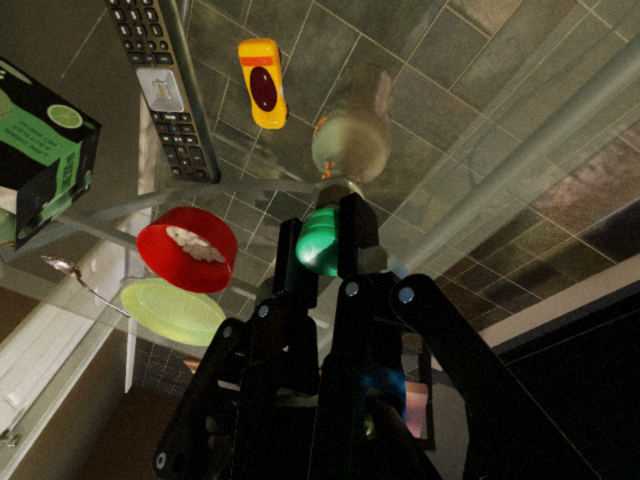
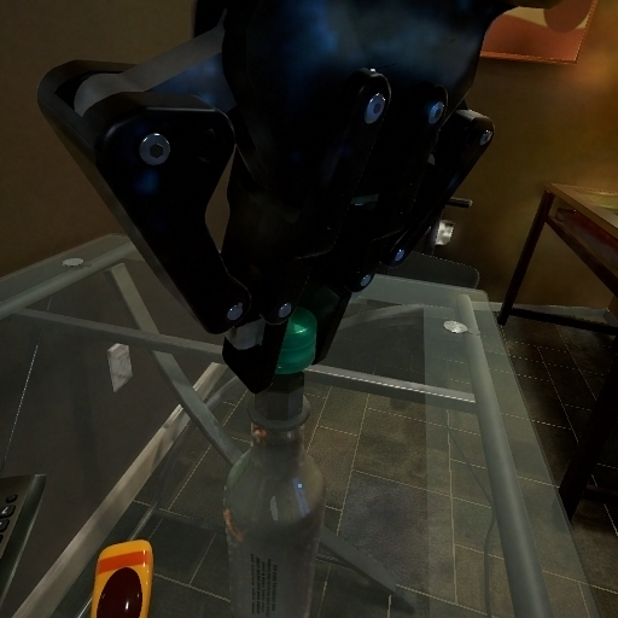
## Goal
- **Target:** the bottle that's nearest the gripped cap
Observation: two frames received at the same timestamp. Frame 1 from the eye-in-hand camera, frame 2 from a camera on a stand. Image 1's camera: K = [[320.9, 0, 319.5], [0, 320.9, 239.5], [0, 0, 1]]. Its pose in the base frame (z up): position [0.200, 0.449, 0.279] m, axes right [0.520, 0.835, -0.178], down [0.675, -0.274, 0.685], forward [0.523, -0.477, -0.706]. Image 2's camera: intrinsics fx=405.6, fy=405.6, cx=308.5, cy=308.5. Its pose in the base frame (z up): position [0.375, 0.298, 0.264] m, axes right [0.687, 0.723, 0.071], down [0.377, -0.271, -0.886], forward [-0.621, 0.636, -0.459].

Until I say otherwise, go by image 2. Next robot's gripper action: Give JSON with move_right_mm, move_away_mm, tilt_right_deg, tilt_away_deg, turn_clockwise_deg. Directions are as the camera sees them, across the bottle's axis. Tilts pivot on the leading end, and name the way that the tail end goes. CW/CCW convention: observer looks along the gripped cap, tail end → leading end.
{"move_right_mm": -0.2, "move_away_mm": -1.7, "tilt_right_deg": 0, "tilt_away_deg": 0, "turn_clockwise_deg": 0}
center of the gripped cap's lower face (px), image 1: [331, 230]
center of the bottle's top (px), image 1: [333, 218]
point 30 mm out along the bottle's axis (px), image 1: [322, 266]
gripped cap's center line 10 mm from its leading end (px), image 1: [328, 245]
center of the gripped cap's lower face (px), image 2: [281, 355]
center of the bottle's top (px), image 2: [280, 377]
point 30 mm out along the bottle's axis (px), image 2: [283, 311]
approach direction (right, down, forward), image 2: [-0.07, 0.89, 0.46]
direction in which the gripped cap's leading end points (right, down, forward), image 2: [-0.07, 0.88, 0.46]
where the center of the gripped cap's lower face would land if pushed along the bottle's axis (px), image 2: [281, 375]
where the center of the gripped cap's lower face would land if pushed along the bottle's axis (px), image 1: [334, 216]
